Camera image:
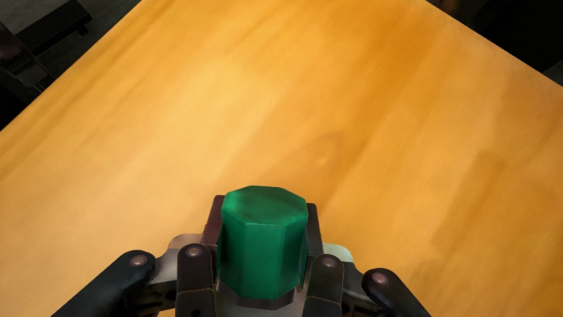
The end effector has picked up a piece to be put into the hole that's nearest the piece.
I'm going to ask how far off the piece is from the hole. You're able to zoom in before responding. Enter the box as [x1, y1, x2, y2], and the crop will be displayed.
[170, 137, 350, 317]
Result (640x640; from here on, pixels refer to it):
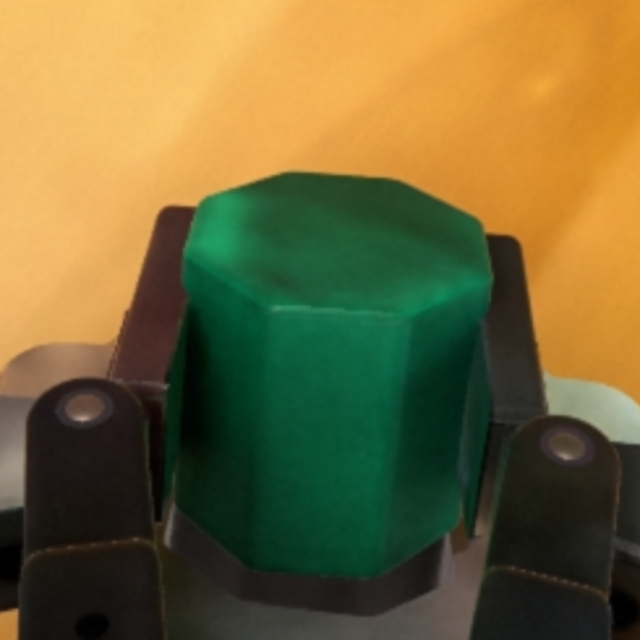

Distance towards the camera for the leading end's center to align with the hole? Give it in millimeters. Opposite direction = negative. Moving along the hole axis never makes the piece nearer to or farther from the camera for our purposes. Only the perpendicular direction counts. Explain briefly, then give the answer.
Leading end at [319, 481], hole at [311, 531]
Gap along the axis ≈ 7.1 mm
Pushed straight in, it lands at [311, 530]
Its miss has a component of 0.6 px away from the camera
Scale that way ≈ 3.62 px/mm
Offset = 0.6 / 3.62 = 0.2 mm
Final answer: 0.2

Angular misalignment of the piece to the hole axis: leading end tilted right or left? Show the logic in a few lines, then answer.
Leading end at [319, 481]
30 mm back along its center line: [336, 286]
If it were straight, that would be at [351, 269]
The difference has a component of 12.5 px left
At about 7.7 px/mm, that's 12.5 / 7.7 = 1.6 mm
Its back end leans asin(1.6 / 30) = 3° that way, so its leading end points right
Final answer: Right

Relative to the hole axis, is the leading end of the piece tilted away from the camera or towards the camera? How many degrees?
12° away
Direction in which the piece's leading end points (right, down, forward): [-0.09, 0.94, 0.34]
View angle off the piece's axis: 53°
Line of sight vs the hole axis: 62°
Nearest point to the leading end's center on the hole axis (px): [319, 482]
